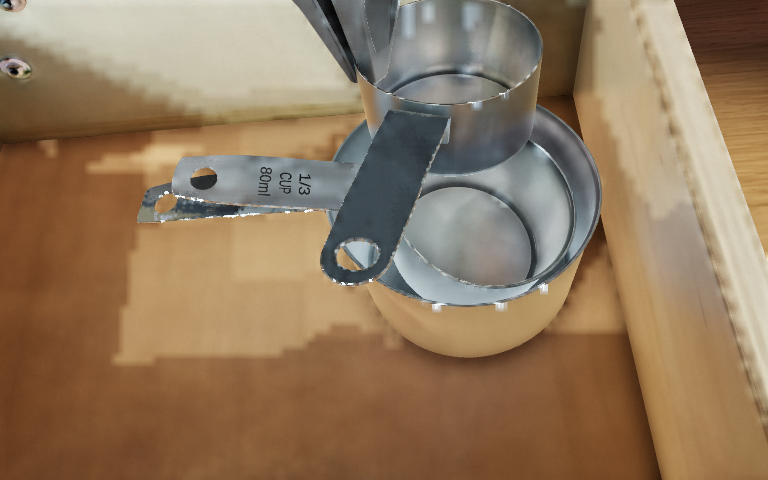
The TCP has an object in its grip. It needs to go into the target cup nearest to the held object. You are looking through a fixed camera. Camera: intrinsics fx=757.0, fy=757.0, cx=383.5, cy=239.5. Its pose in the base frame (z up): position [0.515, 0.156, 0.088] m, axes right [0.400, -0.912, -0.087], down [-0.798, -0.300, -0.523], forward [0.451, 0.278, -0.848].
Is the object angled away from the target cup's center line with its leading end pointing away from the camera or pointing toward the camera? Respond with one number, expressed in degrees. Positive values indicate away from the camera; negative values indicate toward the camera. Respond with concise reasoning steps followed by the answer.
Leading end at [450, 124]
30 mm back along its center line: [450, 44]
If it were straight, that would be at [449, 57]
The difference has a component of 13.9 px away from the camera
At about 2.45 px/mm, that's 13.9 / 2.45 = 5.7 mm
Its back end leans asin(5.7 / 30) = 11° that way, so its leading end points toward the camera
Answer: -11

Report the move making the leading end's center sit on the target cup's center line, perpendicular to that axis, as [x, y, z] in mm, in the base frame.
[-19.0, -10.6, 0.0]

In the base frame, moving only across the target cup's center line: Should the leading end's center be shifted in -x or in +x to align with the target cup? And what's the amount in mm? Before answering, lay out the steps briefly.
Move right ≈ 3.0 mm, along [0.36, -0.93, 0.00]
Move away from the camera ≈ -21.5 mm, along [0.93, 0.36, 0.00]
x: 3.0 × 0.36 + -21.5 × 0.93 = -18.9 mm
Answer: -x, 18.9 mm

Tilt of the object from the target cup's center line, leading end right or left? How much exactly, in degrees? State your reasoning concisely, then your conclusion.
Leading end at [450, 124]
30 mm back along its center line: [450, 44]
If it were straight, that would be at [449, 57]
The difference has a component of 1.2 px right
At about 3.41 px/mm, that's 1.2 / 3.41 = 0.4 mm
Its back end leans asin(0.4 / 30) = 1° that way, so its leading end points left
Answer: left, 1 degree

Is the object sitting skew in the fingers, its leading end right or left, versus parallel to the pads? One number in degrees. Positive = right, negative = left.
-3

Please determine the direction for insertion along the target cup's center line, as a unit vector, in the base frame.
[0.00, 0.00, -1.00]

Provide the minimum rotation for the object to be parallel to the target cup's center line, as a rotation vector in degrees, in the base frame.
[3, -10, 0]

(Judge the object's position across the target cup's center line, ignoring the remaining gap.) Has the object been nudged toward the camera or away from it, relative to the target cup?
Away from it

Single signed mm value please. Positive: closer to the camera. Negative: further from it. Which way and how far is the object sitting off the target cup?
-21.5
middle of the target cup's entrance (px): [460, 186]
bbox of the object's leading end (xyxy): [370, 77, 532, 179]
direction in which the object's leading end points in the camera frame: [0.07, 0.67, 0.74]
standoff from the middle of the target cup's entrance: 4.5 mm
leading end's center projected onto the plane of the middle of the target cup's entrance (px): [451, 133]
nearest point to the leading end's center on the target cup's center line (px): [460, 177]
